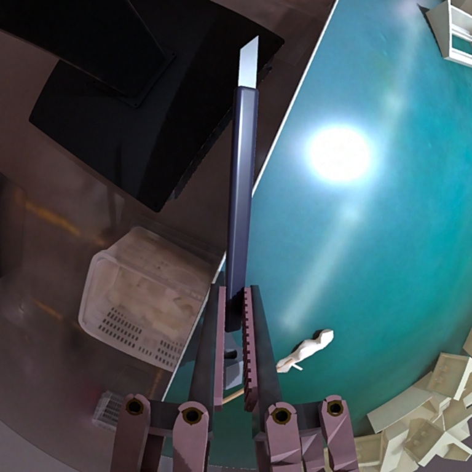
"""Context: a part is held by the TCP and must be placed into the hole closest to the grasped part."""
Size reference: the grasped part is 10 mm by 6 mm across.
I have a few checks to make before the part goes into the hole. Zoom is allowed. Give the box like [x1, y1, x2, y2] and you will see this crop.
[180, 250, 290, 360]
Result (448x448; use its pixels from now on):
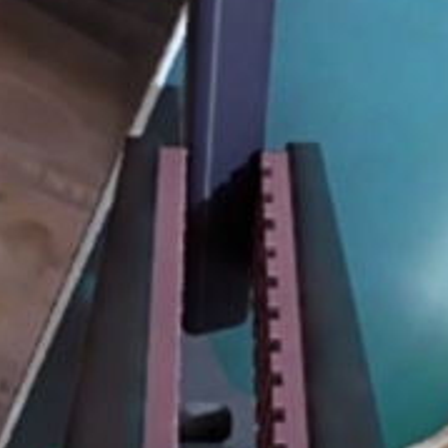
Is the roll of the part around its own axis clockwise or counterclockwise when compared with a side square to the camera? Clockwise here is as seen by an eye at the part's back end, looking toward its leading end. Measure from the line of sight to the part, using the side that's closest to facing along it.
counterclockwise
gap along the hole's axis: 20.1 mm
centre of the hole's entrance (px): (189, 422)
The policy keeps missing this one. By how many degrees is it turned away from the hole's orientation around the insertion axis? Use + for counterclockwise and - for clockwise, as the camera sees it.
22°
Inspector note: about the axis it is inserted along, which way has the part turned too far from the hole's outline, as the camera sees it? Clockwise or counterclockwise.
counterclockwise
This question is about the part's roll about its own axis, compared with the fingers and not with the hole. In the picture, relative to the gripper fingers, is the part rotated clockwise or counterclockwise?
It's rotated counterclockwise.
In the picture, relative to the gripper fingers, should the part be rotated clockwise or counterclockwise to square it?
It should be rotated clockwise.
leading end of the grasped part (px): (211, 324)
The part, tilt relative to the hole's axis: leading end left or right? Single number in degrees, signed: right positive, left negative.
-1
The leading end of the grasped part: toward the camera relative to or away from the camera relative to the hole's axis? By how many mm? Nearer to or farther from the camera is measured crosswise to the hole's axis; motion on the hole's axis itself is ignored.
toward, 0.1 mm
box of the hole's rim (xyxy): [145, 401, 232, 443]
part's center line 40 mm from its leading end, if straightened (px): (220, 63)
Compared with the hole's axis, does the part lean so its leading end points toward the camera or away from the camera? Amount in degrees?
away, 2 degrees
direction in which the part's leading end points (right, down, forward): [-0.06, 0.95, 0.32]
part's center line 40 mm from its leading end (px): (227, 67)
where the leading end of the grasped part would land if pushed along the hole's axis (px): (208, 423)
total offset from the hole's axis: 2.8 mm
